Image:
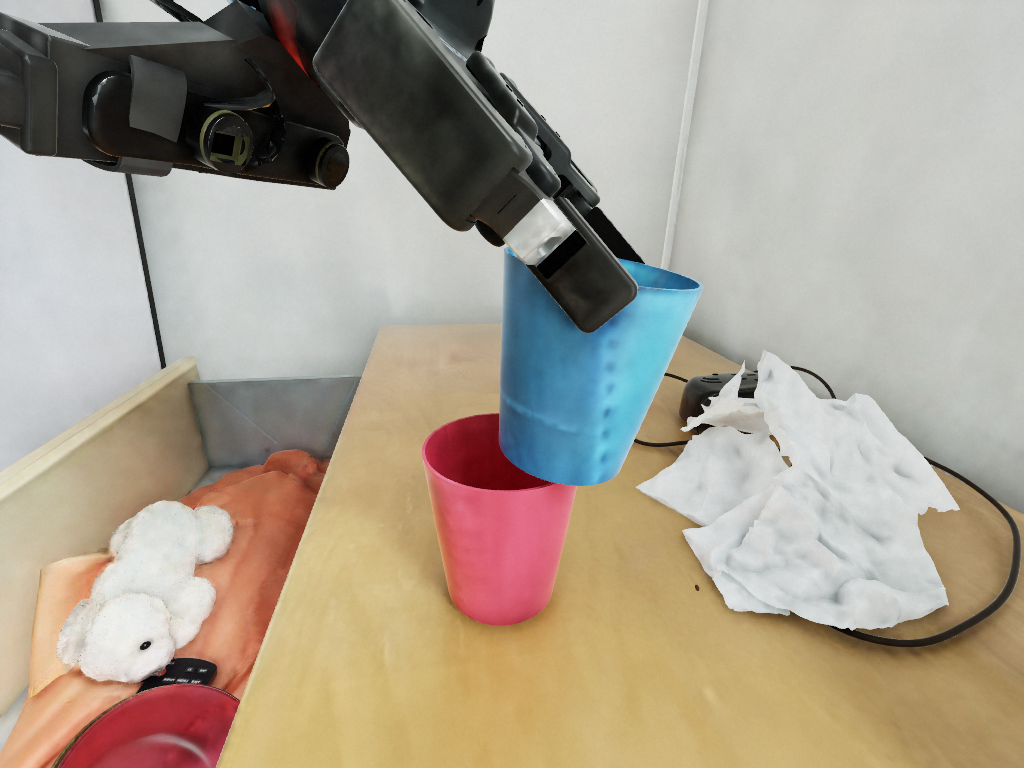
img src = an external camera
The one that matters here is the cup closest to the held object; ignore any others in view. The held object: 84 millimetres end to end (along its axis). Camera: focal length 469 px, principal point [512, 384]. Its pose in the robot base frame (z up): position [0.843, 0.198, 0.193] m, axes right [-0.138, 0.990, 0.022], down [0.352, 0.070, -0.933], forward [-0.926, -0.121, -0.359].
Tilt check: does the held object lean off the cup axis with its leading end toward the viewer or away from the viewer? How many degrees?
1.4° away
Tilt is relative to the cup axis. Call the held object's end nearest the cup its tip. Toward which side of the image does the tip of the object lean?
Left
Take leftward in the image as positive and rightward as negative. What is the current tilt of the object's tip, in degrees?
7.8°
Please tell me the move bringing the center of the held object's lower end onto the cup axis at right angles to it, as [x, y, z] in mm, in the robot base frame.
[-6.1, -27.0, 0.0]
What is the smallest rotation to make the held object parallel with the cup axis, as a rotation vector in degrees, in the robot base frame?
[8, -1, 0]
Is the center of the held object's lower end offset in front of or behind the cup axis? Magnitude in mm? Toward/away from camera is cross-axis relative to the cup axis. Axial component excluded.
8.3 mm in front
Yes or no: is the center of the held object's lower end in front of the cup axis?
Yes
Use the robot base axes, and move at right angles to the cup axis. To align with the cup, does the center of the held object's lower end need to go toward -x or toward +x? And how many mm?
6.1 mm -x
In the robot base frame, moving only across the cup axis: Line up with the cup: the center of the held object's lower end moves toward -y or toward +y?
-y
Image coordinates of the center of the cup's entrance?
[503, 446]
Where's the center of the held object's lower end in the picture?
[559, 449]
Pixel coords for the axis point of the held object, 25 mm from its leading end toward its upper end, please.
[570, 400]
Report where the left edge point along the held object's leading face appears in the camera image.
[498, 439]
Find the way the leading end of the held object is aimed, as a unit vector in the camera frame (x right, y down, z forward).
[-0.16, 0.91, 0.38]
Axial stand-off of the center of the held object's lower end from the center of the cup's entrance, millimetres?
4.2 mm
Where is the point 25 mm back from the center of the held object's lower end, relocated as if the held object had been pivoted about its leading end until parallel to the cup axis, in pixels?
[563, 399]
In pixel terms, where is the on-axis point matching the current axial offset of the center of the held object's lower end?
[503, 438]
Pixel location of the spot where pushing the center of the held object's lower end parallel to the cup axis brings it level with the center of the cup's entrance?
[559, 457]
